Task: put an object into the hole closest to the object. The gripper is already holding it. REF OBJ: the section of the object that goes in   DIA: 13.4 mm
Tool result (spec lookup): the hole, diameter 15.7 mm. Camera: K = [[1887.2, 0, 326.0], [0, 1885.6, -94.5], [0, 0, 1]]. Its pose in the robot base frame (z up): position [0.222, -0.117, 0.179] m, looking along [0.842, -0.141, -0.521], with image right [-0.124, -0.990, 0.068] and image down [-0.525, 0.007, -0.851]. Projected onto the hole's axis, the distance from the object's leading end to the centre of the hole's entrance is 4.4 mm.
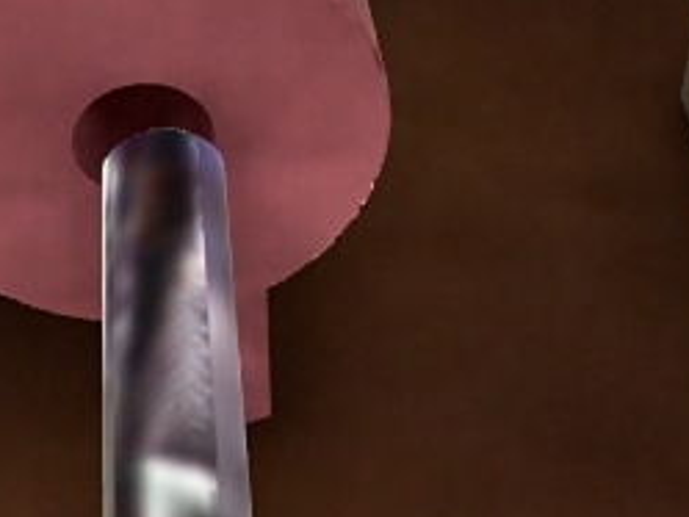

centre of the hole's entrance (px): (143,140)
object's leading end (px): (162,151)
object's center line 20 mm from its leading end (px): (169,307)
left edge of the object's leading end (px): (111,154)
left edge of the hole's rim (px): (71,146)
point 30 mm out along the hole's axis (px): (156,334)
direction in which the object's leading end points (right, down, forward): [-0.09, -0.69, 0.71]
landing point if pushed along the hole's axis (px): (160,126)
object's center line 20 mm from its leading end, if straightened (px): (172,278)
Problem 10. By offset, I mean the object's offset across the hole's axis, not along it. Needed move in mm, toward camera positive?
-1.8 mm
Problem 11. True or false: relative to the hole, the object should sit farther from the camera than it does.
True
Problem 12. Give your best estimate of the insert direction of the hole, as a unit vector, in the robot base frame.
[1.00, 0.00, 0.00]
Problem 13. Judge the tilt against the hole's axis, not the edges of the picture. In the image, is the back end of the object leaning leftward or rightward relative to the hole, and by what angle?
Leftward, 2°
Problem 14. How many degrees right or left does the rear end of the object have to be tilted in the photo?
2° right.
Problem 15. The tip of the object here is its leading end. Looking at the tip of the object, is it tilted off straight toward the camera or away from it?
Toward
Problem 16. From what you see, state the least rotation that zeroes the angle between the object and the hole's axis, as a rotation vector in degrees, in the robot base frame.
[0, 12, 1]
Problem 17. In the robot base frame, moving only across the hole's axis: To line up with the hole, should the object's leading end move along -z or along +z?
-z
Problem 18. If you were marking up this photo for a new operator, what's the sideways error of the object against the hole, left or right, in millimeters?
Right, 2.0 mm
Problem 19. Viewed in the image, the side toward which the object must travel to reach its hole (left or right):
Left
